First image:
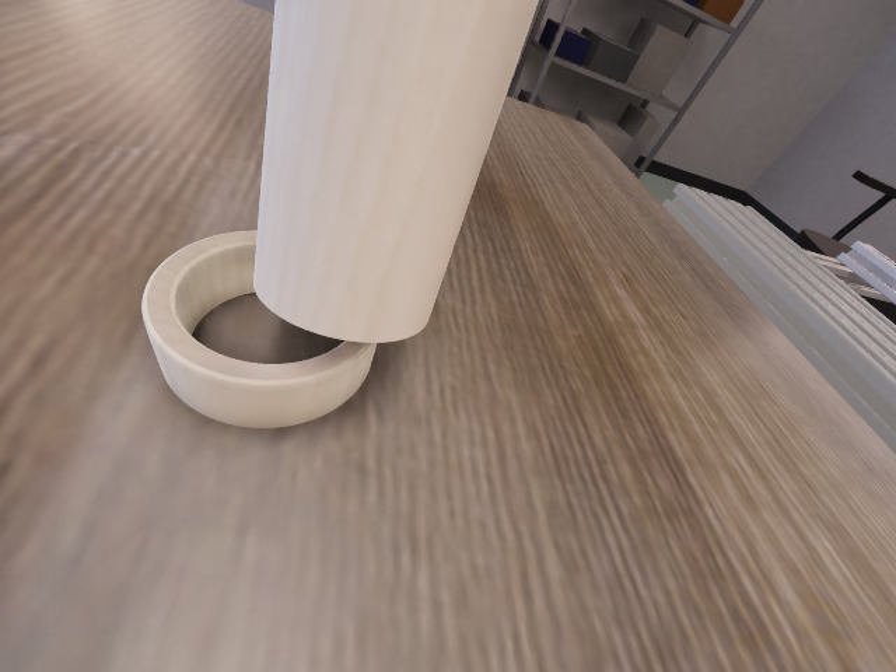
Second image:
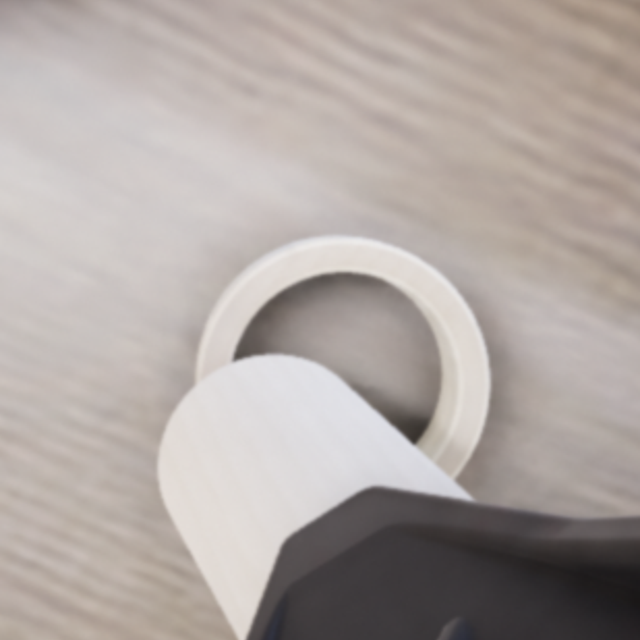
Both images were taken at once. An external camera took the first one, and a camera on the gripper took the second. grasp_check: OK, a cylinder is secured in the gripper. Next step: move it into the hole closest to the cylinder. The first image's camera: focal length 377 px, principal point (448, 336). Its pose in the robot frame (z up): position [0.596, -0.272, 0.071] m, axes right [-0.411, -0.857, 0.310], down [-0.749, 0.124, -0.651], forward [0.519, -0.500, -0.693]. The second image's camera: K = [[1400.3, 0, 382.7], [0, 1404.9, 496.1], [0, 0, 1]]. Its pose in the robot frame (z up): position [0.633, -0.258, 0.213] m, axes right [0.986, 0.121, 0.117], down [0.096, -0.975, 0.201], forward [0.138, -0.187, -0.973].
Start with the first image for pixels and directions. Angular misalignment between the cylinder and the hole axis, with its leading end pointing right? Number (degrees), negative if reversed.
-4
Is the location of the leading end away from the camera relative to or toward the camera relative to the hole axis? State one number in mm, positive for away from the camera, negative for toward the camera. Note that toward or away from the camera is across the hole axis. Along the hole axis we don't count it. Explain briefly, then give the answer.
Leading end at (348, 293), hole at (276, 293)
Gap along the axis ≈ 8.8 mm
Pushed straight in, it lands at (342, 326)
Its miss has a component of 27.4 px toward the camera
Scale that way ≈ 3.68 px/mm
Offset = 27.4 / 3.68 = 7.4 mm
=> -7.4
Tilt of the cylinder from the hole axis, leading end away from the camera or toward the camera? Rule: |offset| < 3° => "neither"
toward
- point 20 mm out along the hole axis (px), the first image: (275, 200)
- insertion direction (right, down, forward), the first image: [-0.31, 0.65, 0.69]
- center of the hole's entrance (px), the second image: (345, 387)
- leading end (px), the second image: (267, 461)
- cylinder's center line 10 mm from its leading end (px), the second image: (286, 486)
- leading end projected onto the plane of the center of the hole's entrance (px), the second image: (264, 450)
